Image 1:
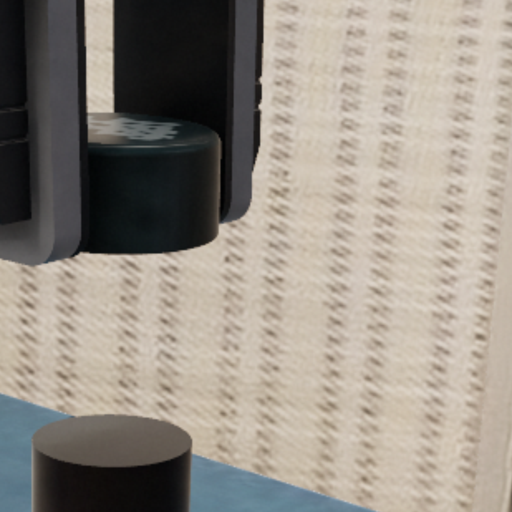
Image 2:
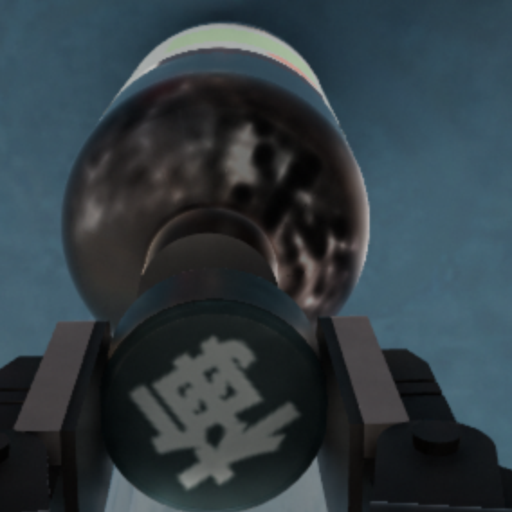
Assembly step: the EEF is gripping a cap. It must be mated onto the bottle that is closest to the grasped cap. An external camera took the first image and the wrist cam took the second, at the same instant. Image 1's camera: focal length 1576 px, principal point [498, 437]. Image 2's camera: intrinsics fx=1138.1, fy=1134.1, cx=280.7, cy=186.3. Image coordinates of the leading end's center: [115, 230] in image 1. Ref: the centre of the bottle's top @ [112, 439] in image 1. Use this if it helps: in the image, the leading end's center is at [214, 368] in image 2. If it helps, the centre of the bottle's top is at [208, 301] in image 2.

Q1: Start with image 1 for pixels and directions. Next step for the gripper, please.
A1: Move the cap 2 mm to the far side. Then guide it straight on.

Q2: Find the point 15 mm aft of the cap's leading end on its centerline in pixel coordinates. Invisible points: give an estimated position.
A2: [114, 127]

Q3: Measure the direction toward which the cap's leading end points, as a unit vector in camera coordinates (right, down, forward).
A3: [-0.08, 0.94, 0.34]

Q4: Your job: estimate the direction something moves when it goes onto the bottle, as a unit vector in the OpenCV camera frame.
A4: [-0.09, 0.94, 0.32]

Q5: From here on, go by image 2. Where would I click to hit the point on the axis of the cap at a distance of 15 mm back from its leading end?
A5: [214, 414]

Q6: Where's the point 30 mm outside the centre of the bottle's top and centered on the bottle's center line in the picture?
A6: [203, 370]

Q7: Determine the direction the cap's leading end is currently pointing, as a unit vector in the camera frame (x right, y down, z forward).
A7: [-0.05, -0.23, 0.97]

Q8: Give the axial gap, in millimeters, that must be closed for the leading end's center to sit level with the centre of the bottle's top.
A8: 33 mm

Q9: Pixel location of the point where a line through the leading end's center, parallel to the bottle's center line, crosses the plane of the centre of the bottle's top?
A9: [218, 293]

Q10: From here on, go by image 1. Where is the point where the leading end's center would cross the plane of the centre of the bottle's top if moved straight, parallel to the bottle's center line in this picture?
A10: [112, 444]
